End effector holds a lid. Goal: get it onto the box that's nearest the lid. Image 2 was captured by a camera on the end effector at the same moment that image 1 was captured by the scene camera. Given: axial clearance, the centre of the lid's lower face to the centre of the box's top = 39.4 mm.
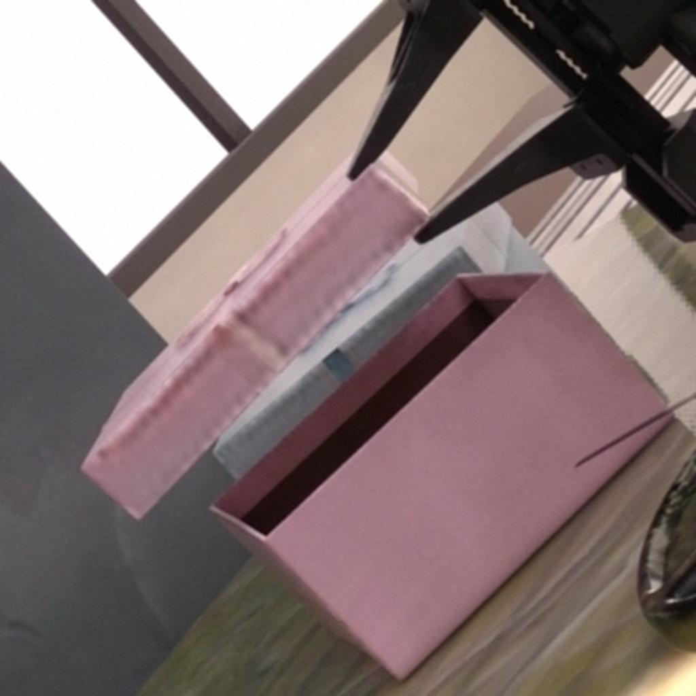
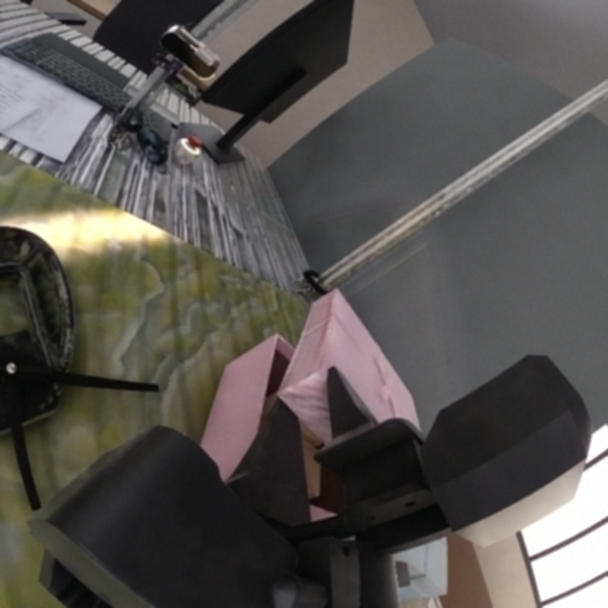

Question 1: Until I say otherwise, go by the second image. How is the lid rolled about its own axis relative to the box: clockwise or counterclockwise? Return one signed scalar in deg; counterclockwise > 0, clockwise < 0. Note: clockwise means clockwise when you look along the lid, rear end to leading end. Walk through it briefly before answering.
Across its leading end, its midline runs from [299, 334] to [397, 456]
Matched to the box, that would run from [297, 347] to [394, 442]
So it's rolled about 14° clockwise
Final answer: -14
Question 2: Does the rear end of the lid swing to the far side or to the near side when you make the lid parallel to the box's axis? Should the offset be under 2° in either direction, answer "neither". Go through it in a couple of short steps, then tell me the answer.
If it were straight, the lid would be seen about 66° from end-on
It's seen about 71° from end-on
Its rear end leans 71 - 66 = 5° to the far side, so its leading end points to the near side
Final answer: near side
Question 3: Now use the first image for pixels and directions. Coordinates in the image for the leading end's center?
[289, 338]
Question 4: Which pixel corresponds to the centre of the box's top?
[367, 396]
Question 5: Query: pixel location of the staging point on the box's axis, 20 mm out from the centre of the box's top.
[334, 359]
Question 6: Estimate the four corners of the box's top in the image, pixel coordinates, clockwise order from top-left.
[207, 508], [459, 271], [550, 269], [260, 543]
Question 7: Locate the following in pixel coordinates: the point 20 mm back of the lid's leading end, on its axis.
[252, 303]
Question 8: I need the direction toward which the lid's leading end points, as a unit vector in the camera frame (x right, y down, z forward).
[0.72, 0.68, 0.10]
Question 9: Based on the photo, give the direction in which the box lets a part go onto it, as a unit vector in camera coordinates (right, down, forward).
[0.66, 0.73, 0.15]
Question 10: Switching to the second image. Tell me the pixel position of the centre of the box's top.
[323, 433]
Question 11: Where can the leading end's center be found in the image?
[355, 404]
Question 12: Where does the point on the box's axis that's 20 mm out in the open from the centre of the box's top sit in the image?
[342, 425]
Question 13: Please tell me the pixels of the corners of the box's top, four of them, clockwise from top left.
[276, 331], [362, 408], [372, 529], [246, 477]
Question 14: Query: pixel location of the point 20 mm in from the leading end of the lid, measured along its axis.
[376, 393]
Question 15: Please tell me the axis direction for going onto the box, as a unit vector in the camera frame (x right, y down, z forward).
[-0.76, 0.53, 0.38]
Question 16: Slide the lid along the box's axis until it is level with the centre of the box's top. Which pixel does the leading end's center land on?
[318, 421]
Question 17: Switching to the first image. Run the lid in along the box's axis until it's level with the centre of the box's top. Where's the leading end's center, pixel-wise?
[357, 412]
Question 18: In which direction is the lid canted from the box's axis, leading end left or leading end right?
right
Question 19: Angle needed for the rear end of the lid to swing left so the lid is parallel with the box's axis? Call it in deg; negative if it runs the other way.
-5
